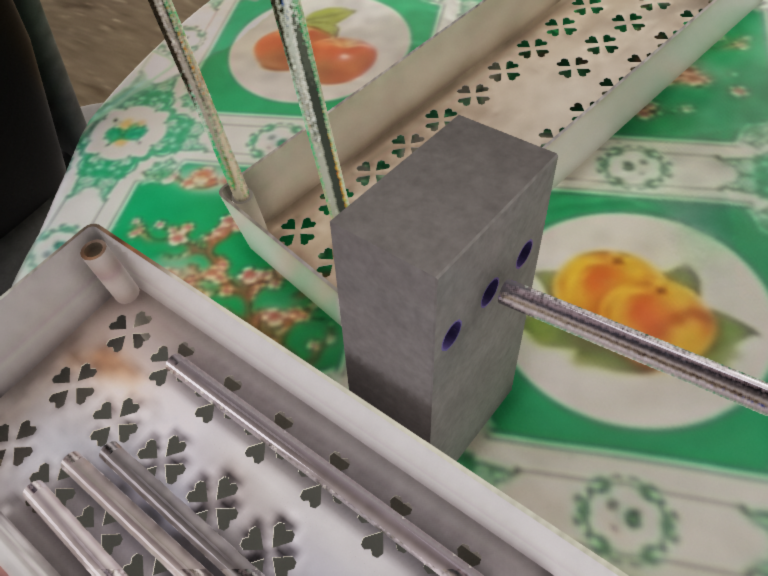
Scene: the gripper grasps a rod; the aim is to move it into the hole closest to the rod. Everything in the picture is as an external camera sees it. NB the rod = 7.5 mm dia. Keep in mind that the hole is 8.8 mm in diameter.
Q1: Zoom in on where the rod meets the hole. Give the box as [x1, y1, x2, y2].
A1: [440, 250, 560, 370]
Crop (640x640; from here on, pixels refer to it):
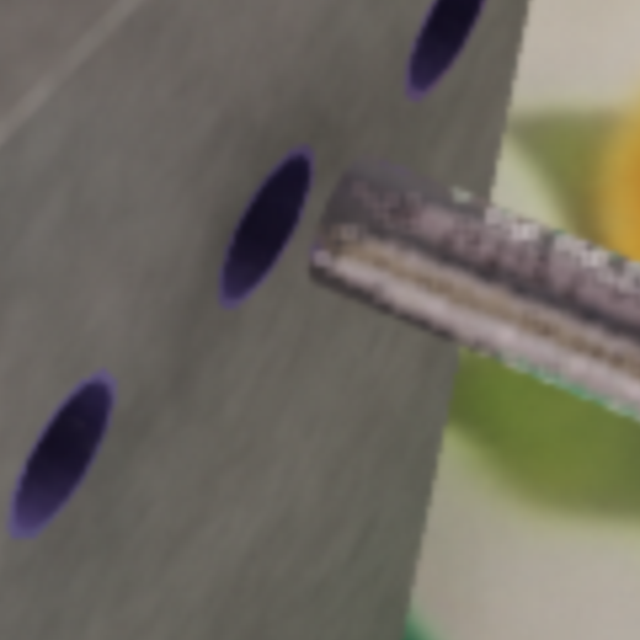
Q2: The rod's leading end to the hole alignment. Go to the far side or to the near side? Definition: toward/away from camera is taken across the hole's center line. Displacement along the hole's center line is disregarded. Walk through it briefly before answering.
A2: Leading end at [341, 219], hole at [266, 227]
Gap along the axis ≈ 4.8 mm
Pushed straight in, it lands at [265, 180]
Its miss has a component of 23.5 px to the near side
Scale that way ≈ 5.59 px/mm
Offset = 23.5 / 5.59 = 4.2 mm
=> Far side
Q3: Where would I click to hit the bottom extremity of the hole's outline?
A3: [228, 299]
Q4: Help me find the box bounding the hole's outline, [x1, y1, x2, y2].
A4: [222, 155, 309, 299]
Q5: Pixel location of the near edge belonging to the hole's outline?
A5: [244, 216]
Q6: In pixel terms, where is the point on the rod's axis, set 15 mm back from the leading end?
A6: [601, 326]
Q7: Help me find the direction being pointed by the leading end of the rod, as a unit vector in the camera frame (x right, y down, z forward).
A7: [-0.82, -0.37, 0.44]
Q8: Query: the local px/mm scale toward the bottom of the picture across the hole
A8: 18.1
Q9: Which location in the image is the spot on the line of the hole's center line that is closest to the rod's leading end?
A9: [341, 266]
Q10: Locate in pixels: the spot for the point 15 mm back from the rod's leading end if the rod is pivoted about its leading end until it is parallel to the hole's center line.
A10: [592, 347]
